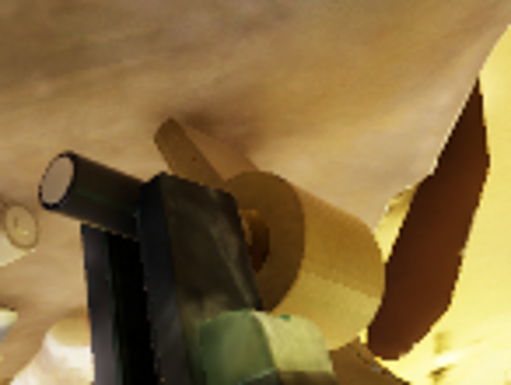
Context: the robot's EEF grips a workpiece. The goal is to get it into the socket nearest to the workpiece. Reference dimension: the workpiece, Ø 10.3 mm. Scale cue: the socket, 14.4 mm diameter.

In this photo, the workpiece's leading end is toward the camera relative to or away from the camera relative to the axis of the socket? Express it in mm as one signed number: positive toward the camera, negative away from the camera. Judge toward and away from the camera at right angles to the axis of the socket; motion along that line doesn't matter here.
0

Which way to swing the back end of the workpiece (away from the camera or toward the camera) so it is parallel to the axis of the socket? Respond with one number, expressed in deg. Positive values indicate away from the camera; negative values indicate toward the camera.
-3

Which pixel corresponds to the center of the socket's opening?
(241, 245)

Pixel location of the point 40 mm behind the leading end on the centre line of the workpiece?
(78, 187)

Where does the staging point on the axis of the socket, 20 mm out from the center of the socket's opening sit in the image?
(175, 220)

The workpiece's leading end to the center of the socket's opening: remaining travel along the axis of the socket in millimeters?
1 mm

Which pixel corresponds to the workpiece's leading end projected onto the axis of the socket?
(237, 243)

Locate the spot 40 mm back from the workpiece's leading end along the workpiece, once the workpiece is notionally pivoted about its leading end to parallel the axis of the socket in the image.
(86, 188)

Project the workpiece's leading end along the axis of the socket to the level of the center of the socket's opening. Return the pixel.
(240, 246)
